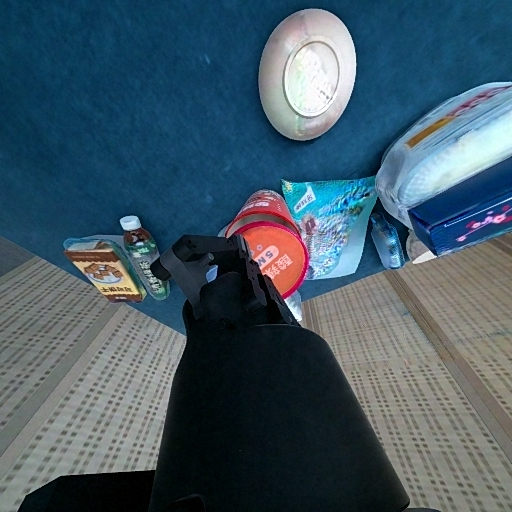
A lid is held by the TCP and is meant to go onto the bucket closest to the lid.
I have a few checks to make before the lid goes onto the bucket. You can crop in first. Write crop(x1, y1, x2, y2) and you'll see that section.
crop(200, 170, 360, 330)
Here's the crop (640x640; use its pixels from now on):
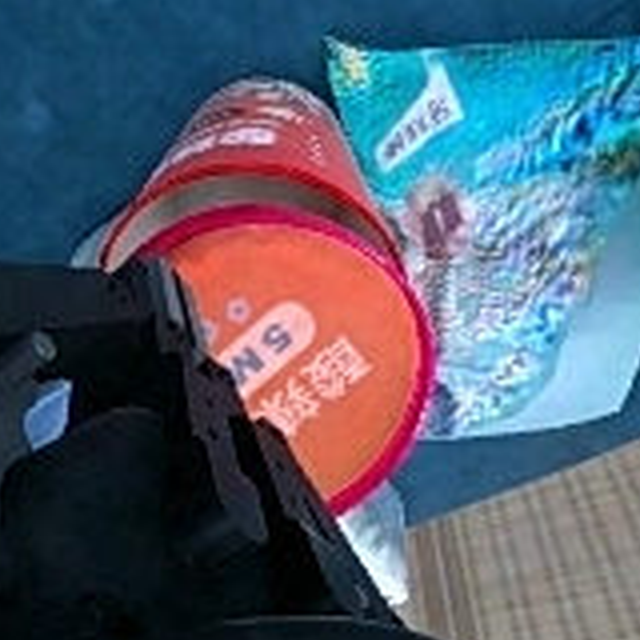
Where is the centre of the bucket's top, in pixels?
[249, 315]
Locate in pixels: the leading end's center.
[253, 376]
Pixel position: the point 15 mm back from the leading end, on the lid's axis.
[267, 399]
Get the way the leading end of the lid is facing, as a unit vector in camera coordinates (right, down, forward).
[-0.27, -0.46, 0.85]
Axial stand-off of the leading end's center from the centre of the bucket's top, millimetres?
23 mm
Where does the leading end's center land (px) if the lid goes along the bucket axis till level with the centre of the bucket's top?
[256, 333]
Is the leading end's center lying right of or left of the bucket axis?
Right
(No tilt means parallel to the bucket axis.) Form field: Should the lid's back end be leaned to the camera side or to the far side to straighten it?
The back end should be leaned 11° to the far side.
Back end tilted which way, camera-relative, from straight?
Toward the camera.
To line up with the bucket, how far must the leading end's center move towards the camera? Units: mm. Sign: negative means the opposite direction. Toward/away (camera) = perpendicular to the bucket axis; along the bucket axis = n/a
+8
